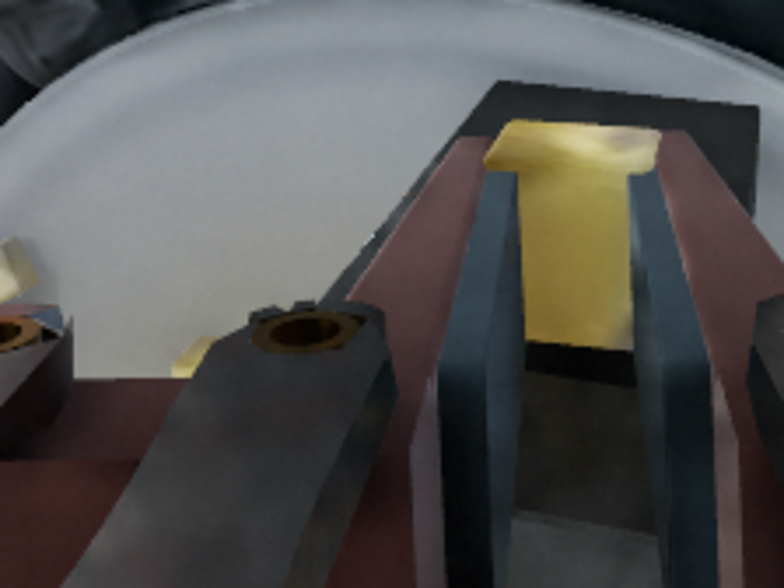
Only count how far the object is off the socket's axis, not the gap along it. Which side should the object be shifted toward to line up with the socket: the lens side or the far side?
the far side

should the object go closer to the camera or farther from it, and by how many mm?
farther from the camera, 10.9 mm

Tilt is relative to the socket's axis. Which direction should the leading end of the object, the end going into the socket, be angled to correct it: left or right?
left

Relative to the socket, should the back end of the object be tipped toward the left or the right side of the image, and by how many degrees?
Toward the right side, 2 degrees

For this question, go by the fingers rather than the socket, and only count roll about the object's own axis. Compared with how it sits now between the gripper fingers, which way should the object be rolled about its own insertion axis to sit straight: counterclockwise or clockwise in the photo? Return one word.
counterclockwise

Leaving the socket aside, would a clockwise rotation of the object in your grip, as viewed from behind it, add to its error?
Yes
